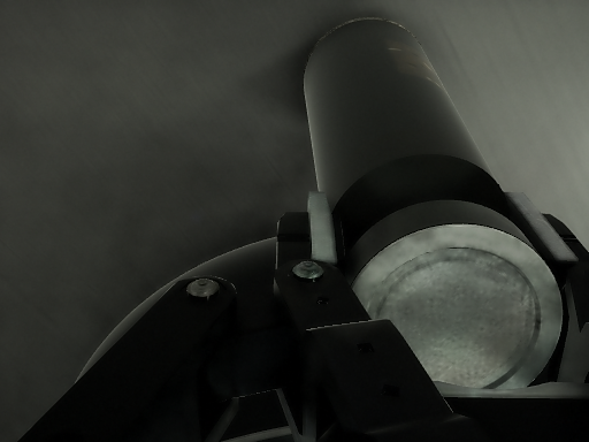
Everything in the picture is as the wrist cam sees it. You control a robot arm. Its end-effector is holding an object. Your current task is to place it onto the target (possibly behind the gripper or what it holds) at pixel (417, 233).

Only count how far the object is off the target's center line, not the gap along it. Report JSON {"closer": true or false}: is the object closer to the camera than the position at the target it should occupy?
{"closer": false}

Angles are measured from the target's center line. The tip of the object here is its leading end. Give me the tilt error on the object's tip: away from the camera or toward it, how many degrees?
Away from the camera, 13°

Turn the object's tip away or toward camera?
toward

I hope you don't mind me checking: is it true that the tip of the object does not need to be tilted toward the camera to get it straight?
No
